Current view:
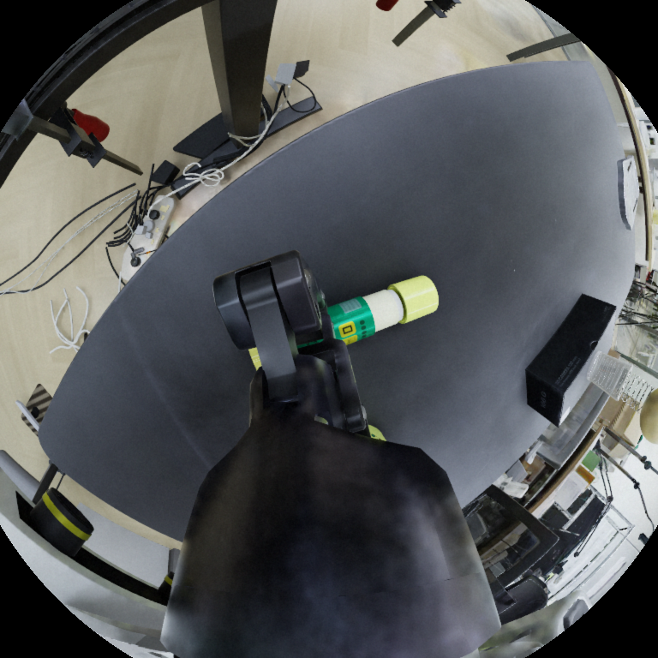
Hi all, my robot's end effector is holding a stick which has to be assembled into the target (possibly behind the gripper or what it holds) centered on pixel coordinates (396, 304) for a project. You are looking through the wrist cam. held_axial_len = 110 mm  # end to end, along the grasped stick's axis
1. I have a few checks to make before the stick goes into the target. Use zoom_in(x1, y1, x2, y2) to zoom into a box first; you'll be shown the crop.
zoom_in(300, 250, 420, 370)
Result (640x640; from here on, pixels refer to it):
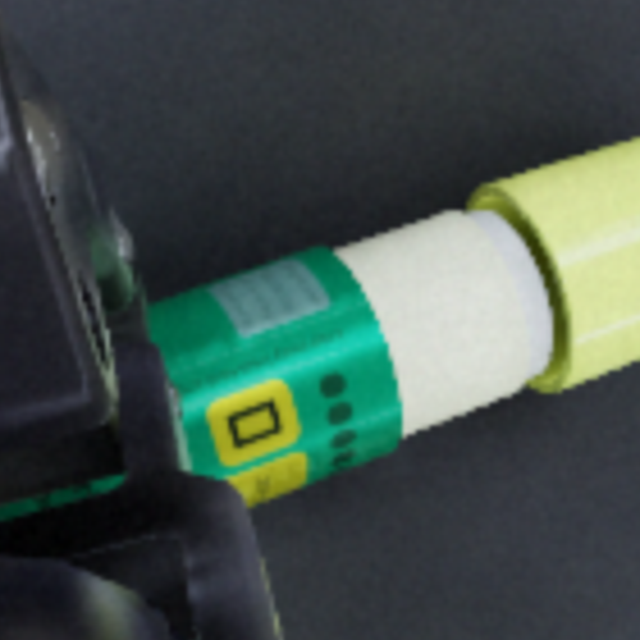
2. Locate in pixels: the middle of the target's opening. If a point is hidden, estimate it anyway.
(515, 290)
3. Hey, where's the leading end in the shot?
(508, 292)
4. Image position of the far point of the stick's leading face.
(476, 303)
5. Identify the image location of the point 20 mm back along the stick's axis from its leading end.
(384, 337)
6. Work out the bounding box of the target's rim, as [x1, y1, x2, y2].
[467, 195, 567, 383]
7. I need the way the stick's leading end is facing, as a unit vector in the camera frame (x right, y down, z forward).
[0.93, -0.34, 0.16]
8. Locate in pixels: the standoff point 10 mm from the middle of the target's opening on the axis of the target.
(453, 312)
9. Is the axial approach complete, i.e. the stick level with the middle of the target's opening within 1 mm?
yes
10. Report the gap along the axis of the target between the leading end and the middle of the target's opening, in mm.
0.4
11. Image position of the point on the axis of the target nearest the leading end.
(513, 291)
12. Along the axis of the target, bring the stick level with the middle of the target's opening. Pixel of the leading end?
(511, 291)
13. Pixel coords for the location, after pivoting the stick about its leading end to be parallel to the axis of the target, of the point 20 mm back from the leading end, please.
(383, 336)
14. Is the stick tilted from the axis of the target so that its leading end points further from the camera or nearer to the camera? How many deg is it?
1 degree further
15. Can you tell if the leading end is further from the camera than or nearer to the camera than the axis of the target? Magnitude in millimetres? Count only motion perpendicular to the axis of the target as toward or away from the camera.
1.6 mm further
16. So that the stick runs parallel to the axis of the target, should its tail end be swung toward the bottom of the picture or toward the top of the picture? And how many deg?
1 degree up
